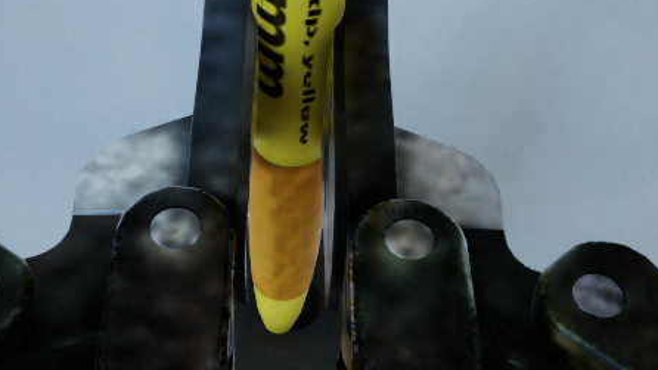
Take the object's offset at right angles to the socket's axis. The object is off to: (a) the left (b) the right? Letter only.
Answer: a
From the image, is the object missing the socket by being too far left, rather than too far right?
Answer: Yes
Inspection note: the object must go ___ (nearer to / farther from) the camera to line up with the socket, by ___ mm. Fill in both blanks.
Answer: Farther from, 5 mm
